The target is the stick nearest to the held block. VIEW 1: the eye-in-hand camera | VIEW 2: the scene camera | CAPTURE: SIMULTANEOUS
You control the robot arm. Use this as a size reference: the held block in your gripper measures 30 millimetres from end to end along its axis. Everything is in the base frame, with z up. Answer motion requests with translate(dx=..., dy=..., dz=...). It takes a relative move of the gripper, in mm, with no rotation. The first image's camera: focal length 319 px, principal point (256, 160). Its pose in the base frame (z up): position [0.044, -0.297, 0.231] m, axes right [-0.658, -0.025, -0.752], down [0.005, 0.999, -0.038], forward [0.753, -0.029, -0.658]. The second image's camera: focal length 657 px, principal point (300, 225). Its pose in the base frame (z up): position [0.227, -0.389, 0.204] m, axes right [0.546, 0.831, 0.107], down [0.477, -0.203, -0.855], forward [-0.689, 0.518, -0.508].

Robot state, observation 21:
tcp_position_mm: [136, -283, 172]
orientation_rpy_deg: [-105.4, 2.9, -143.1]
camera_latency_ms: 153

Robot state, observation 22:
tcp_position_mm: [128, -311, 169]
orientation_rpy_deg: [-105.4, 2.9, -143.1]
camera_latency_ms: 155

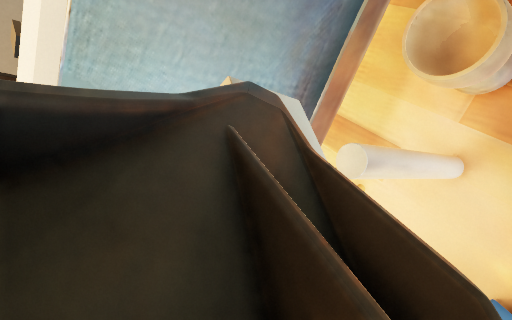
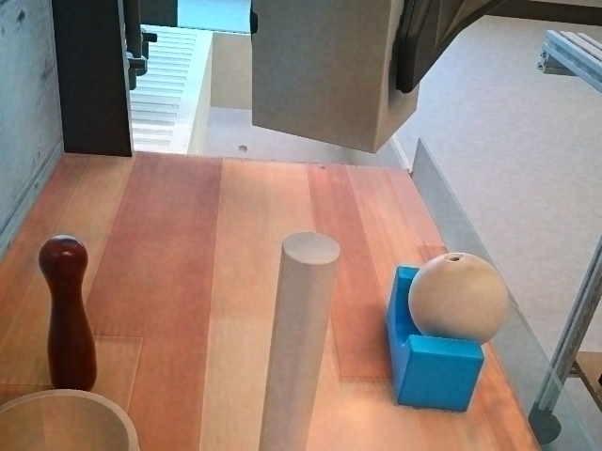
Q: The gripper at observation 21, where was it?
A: [136, -283, 172]
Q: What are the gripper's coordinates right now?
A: [128, -311, 169]
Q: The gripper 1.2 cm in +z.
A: translate(dx=0, dy=0, dz=12)
